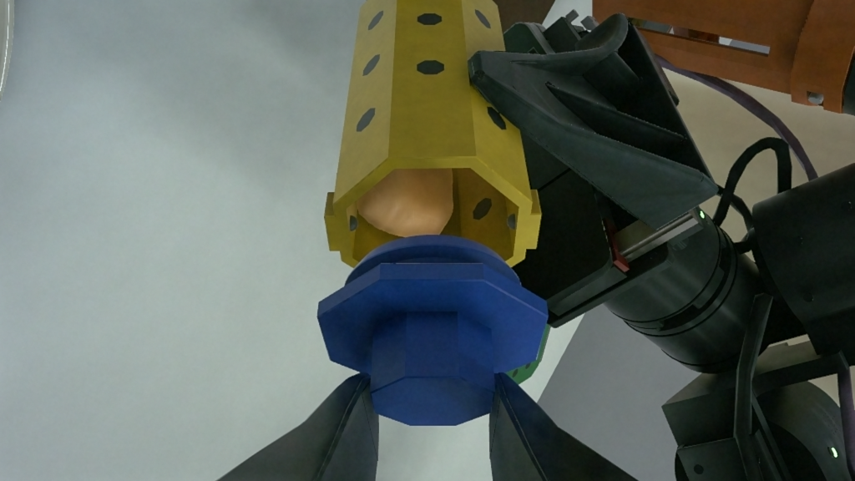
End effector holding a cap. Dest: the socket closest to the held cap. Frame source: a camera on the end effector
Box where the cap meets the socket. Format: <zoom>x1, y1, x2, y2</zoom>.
<zoom>220, 70, 620, 470</zoom>
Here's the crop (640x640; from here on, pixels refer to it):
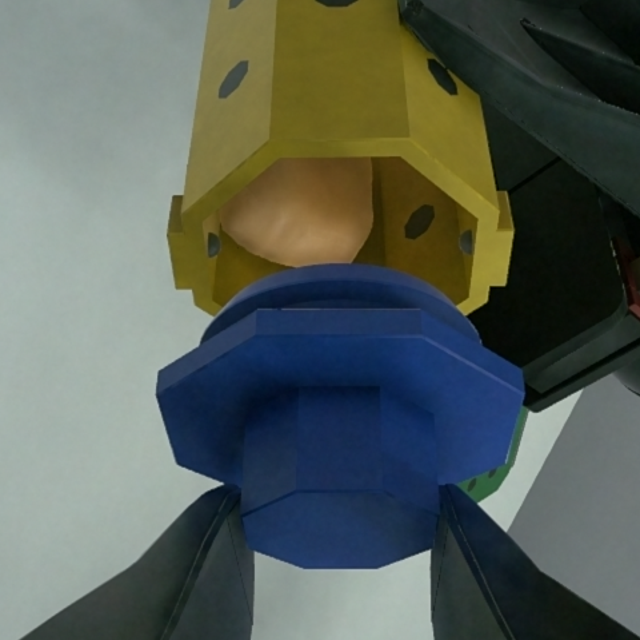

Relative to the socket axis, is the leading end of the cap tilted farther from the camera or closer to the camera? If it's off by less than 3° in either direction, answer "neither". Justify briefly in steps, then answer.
If it were straight, the cap would be seen about 49° from end-on
It's seen about 57° from end-on
Its back end leans 57 - 49 = 8° farther from the camera, so its leading end points closer to the camera
=> Closer

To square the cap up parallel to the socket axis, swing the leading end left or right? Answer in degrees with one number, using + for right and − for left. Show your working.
Leading end at (340, 336)
20 mm back along its center line: (340, 467)
If it were straight, that would be at (342, 455)
The difference has a component of 2.3 px left
At about 7.83 px/mm, that's 2.3 / 7.83 = 0.3 mm
Its back end leans asin(0.3 / 20) = 1° that way, so its leading end points right
=> -1

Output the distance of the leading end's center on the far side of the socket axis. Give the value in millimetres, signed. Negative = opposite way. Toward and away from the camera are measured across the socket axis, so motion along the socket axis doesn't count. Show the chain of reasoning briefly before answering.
Leading end at (340, 336), socket at (339, 260)
Gap along the axis ≈ 15.3 mm
Pushed straight in, it lands at (338, 260)
Its miss has a component of 0.9 px closer to the camera
Scale that way ≈ 4.76 px/mm
Offset = 0.9 / 4.76 = 0.2 mm
=> -0.2

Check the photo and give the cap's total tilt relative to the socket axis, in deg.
8
